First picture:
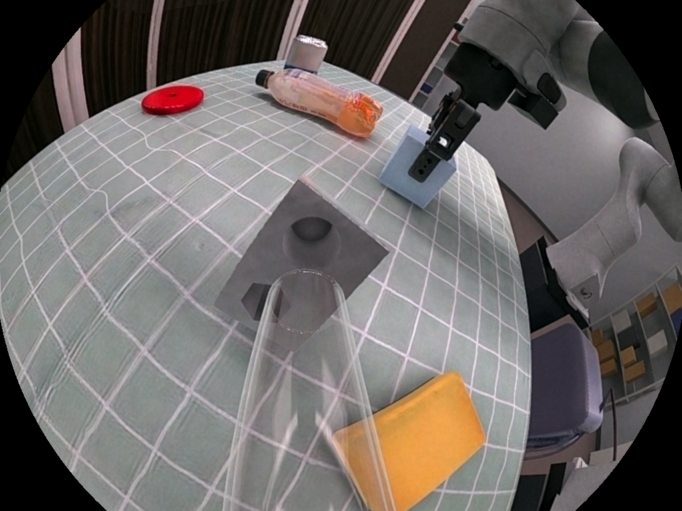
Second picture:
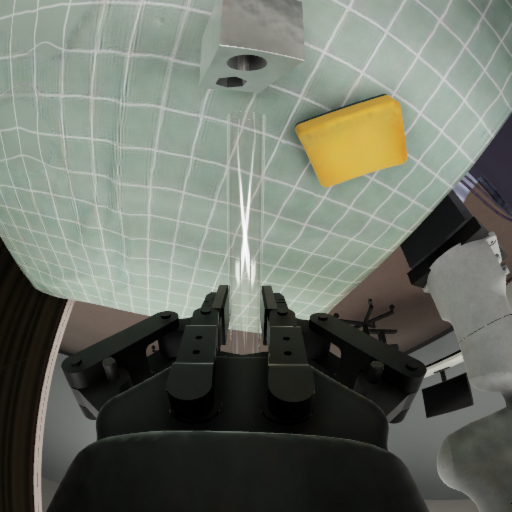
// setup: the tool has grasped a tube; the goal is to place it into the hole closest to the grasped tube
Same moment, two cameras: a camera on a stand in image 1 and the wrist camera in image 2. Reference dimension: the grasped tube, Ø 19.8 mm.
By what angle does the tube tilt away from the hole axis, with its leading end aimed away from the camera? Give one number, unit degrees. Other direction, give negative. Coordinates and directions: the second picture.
-1
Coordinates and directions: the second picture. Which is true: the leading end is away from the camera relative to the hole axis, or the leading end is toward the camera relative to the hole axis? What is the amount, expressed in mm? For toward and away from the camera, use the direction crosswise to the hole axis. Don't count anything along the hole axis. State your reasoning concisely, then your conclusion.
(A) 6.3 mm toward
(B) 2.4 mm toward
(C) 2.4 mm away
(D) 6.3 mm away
The second picture: leading end at [246, 115], hole at [246, 63]
The first picture: leading end at [306, 303], hole at [311, 245]
Let g be the gap along the axis, d the offset away from the second picture's camera, and s the offset to the right in the second picture
s ≈ 0.3 mm
In the second picture it looks 28.3 mm out along the axis: 0.9 g + 0.44 d = 28.3
In the first picture it looks 14.8 mm out along the axis: 0.32 g + 0.89 d + 0.32 s = 14.8
Solving: g = 28.4 mm, d = 6.3 mm
Answer: D
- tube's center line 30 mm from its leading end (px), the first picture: [305, 405]
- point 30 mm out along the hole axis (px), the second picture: [245, 115]
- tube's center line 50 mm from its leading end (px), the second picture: [245, 207]
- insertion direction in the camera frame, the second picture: [0.01, -0.95, -0.31]
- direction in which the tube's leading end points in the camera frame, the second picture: [0.02, -0.94, -0.33]
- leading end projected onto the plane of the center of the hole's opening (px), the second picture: [247, 67]
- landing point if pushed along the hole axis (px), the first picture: [307, 260]
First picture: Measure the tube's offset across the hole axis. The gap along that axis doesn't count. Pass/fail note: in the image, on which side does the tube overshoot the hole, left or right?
Left
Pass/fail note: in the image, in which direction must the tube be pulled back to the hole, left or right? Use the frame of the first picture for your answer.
Right
